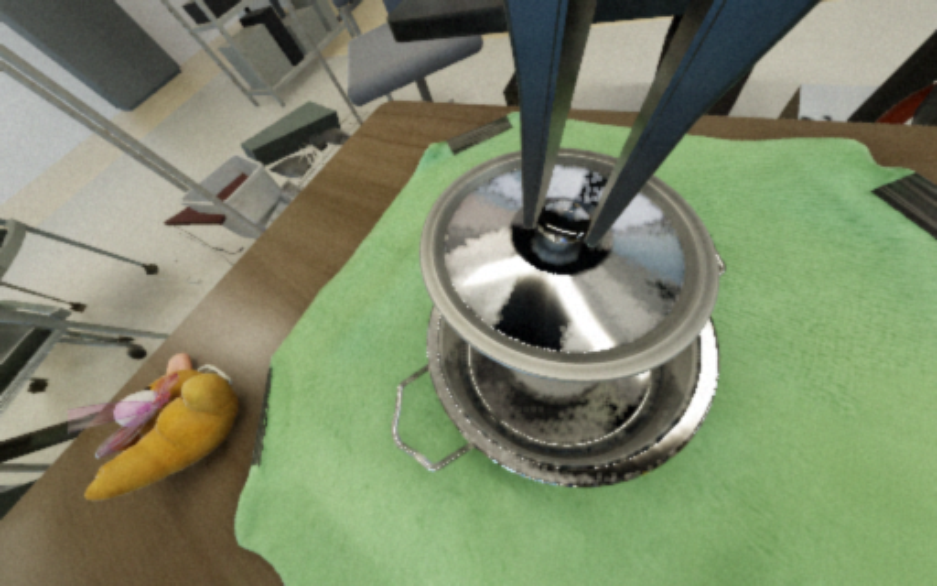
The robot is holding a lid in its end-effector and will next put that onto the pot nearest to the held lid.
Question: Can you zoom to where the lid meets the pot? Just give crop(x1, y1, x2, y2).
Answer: crop(270, 0, 820, 550)
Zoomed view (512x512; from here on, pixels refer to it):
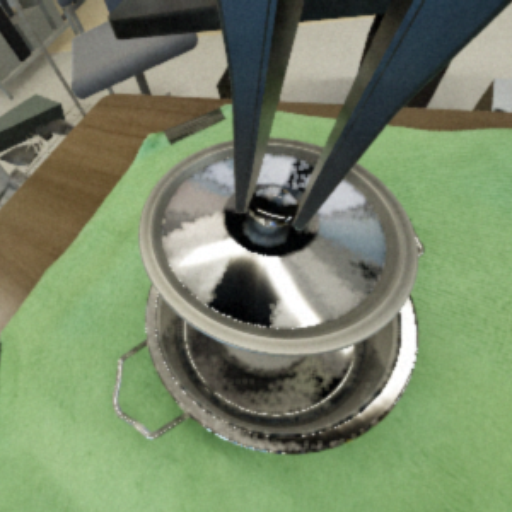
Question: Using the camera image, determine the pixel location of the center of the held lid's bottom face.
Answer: (267, 224)
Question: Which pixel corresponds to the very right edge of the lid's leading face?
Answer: (390, 233)
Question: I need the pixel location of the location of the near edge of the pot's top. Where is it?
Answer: (260, 453)
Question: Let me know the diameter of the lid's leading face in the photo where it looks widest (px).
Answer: 239 px
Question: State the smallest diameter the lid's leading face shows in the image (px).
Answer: 183 px
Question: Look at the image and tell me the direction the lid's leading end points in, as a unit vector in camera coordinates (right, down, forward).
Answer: [0.07, 0.48, 0.88]
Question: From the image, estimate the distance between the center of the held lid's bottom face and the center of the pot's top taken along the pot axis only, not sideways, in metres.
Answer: 0.0162 m
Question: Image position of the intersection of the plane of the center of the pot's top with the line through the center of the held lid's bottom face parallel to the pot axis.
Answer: (266, 247)
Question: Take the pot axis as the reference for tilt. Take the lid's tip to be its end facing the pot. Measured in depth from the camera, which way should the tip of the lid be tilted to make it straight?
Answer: Away from the camera
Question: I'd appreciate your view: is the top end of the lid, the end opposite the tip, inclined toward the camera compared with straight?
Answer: No
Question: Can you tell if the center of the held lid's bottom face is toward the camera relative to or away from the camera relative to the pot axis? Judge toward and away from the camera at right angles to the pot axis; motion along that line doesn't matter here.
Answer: away
